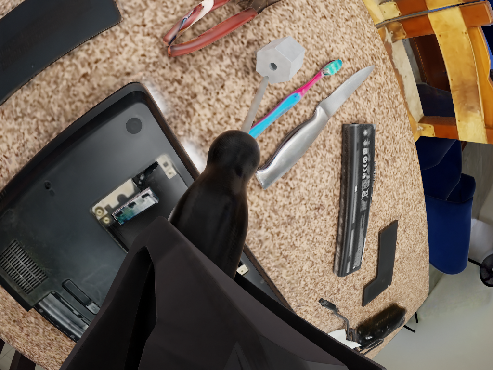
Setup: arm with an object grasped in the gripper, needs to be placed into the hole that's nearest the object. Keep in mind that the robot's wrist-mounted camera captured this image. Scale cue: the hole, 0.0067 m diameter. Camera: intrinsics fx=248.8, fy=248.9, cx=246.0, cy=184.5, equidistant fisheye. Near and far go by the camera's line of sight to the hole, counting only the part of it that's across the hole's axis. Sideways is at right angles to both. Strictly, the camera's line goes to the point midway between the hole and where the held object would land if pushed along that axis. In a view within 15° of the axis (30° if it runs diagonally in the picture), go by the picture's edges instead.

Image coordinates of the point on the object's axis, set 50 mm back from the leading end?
(252, 113)
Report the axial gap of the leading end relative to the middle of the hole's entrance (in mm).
4.5 mm
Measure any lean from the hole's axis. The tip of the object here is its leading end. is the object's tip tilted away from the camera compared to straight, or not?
yes
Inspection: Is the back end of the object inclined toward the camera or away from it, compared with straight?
The back end is inclined 12° toward the camera.
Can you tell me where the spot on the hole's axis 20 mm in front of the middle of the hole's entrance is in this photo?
(260, 78)
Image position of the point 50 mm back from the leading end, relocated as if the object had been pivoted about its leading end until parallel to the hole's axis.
(231, 112)
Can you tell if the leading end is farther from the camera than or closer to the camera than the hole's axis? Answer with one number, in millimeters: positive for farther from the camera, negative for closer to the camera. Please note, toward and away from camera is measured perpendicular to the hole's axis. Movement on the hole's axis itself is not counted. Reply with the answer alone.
7.0
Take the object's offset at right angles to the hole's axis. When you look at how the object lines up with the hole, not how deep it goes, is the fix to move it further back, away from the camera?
No
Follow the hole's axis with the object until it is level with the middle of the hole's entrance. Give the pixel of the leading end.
(269, 73)
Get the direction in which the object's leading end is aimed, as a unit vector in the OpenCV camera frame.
[0.24, -0.77, 0.59]
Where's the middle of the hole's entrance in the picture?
(272, 66)
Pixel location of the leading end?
(267, 76)
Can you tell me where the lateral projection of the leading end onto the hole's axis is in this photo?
(270, 69)
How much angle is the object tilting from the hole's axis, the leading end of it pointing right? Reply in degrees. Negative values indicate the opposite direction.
-10
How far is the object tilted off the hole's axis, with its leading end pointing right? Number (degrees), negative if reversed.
-10
